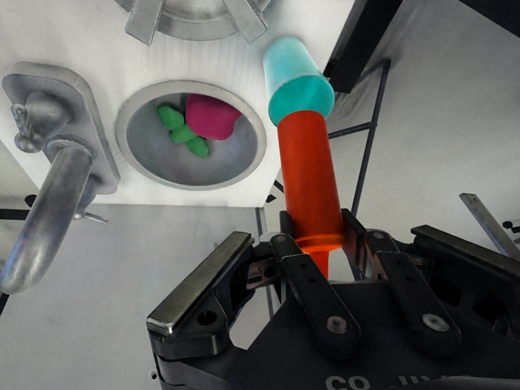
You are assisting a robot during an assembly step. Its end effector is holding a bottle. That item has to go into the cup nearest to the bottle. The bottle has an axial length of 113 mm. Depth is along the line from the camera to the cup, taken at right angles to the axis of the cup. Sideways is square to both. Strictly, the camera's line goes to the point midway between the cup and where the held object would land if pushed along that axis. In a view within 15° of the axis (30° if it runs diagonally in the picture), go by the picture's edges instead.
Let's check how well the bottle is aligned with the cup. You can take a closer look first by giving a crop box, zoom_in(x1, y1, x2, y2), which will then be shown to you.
zoom_in(150, 0, 470, 320)
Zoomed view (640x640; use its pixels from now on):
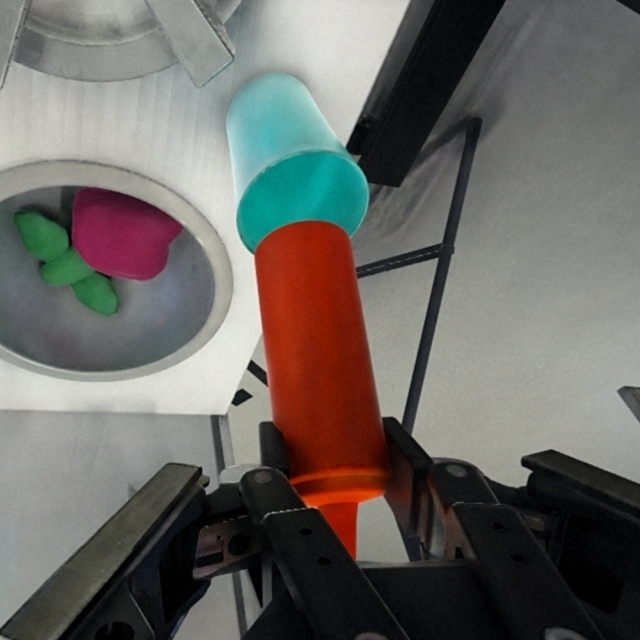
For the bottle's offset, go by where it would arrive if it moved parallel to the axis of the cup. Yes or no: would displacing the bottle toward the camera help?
Yes
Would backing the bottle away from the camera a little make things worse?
Yes
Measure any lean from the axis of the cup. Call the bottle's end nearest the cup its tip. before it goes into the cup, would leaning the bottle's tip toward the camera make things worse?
yes
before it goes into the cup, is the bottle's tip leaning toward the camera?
yes
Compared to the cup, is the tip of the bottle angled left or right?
Right.
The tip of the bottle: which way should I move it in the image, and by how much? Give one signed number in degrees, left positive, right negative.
8°
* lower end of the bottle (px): (301, 250)
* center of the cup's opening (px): (302, 214)
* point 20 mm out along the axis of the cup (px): (315, 250)
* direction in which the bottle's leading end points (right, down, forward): [-0.06, -0.93, 0.35]
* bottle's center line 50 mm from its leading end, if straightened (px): (335, 354)
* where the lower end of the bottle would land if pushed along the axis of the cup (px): (297, 238)
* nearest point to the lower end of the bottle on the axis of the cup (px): (306, 226)
